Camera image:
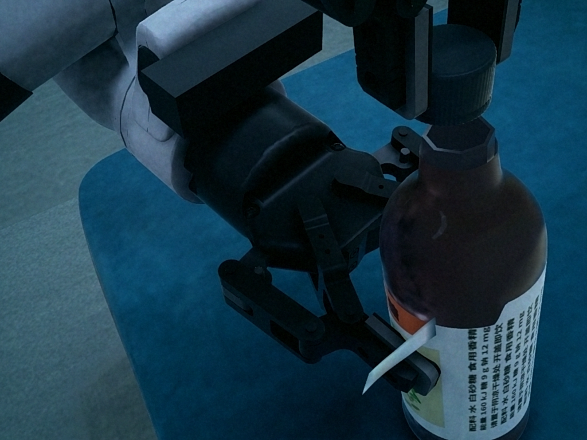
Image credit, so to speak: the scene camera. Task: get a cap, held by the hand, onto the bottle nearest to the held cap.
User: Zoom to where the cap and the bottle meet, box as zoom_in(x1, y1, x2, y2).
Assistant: zoom_in(360, 10, 530, 180)
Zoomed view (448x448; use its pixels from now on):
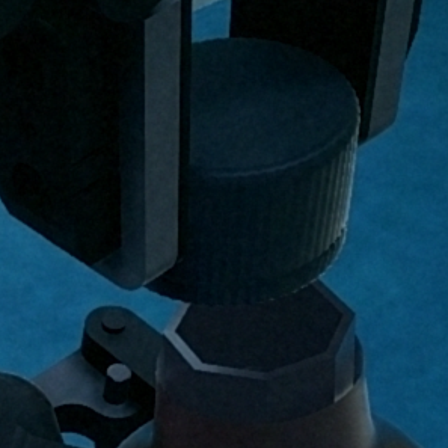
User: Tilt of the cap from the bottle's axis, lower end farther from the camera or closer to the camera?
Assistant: farther
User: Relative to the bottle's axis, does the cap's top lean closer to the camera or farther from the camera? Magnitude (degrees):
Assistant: 6° closer
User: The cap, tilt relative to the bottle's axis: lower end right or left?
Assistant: left
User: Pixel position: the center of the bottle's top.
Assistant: [257, 323]
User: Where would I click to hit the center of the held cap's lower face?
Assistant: [222, 229]
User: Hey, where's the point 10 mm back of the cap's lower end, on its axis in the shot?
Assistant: [226, 163]
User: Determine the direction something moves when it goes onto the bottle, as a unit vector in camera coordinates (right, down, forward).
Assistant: [0.20, 0.72, 0.67]
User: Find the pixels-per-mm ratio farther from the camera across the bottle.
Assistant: 4.5
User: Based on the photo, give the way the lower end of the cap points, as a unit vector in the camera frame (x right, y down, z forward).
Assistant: [0.13, 0.65, 0.75]
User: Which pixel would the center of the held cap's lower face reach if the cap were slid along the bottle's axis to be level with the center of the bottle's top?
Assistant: [225, 323]
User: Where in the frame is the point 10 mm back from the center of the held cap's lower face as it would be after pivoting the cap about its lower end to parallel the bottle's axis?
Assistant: [219, 159]
